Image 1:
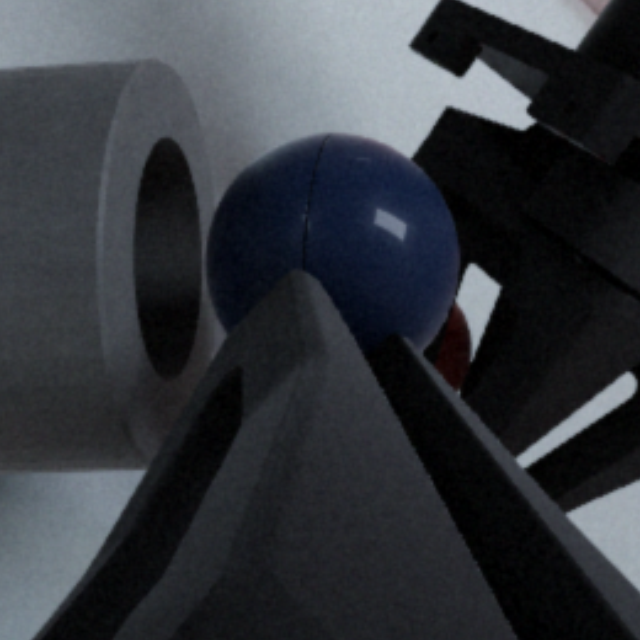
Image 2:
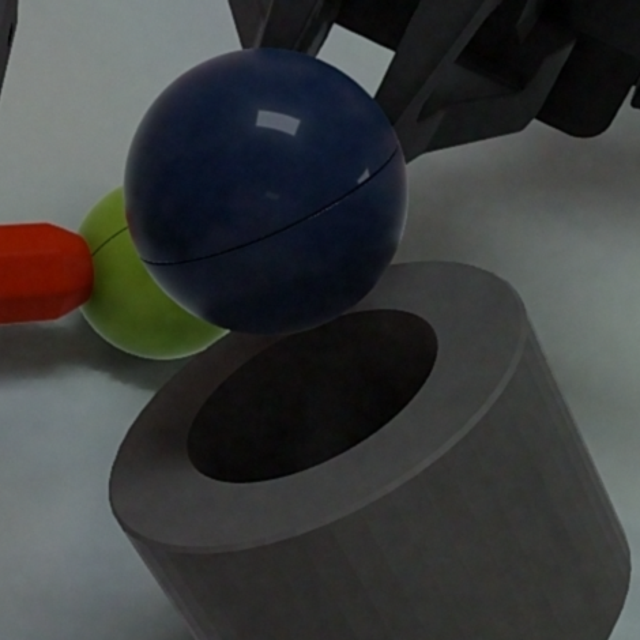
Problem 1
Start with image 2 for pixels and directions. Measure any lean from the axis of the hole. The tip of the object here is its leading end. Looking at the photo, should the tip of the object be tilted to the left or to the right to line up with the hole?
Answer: To the right.
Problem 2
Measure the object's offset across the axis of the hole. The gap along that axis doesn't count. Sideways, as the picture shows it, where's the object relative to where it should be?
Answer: Too far right
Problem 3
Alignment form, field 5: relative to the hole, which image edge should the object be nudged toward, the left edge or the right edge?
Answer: Left edge
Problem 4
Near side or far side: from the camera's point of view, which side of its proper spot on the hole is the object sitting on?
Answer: Far side
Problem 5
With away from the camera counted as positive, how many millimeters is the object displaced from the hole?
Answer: 2 mm
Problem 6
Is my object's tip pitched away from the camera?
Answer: No.
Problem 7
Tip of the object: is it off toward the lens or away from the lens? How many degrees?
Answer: Toward the lens, 6°
